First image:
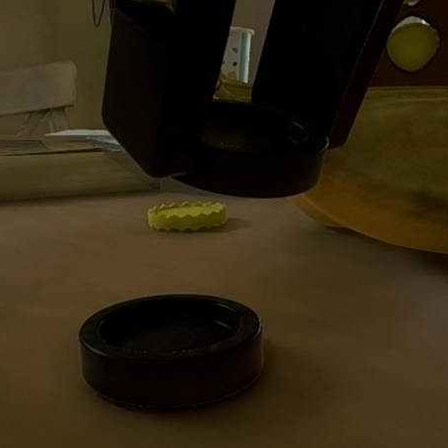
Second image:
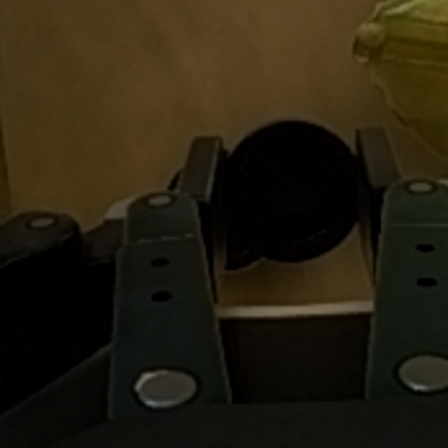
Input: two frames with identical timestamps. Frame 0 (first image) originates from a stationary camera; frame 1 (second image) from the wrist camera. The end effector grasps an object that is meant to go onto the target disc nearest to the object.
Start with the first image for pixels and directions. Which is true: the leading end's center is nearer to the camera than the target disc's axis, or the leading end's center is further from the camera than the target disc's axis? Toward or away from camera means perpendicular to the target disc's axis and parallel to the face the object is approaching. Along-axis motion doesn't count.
further
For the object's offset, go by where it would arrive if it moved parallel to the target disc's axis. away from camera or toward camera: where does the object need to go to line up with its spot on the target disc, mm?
toward camera, 10.8 mm
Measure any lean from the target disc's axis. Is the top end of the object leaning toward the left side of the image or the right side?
Right side
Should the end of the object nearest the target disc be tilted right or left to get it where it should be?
right
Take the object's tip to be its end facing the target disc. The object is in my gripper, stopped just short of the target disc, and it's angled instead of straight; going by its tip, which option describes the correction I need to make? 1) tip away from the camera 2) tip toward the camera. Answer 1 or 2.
2
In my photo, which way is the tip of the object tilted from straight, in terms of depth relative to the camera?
Away from the camera
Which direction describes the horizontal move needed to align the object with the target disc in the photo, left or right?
Left
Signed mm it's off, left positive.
-12.6 mm
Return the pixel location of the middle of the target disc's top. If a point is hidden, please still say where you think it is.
(169, 321)
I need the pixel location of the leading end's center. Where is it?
(230, 161)
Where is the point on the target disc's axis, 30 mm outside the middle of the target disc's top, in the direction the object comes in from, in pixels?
(156, 148)
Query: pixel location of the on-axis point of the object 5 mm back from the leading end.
(235, 135)
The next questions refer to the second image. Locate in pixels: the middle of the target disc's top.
(223, 209)
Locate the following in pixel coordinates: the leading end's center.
(290, 186)
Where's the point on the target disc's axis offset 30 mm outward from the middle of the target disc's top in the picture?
(215, 194)
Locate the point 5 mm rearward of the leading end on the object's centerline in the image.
(291, 191)
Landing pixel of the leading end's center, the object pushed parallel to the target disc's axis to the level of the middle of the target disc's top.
(287, 200)
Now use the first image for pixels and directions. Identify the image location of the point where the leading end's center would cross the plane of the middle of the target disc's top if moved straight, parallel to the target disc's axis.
(237, 298)
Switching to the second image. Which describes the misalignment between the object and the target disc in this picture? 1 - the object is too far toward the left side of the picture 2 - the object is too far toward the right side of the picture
2
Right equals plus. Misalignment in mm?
16.4 mm
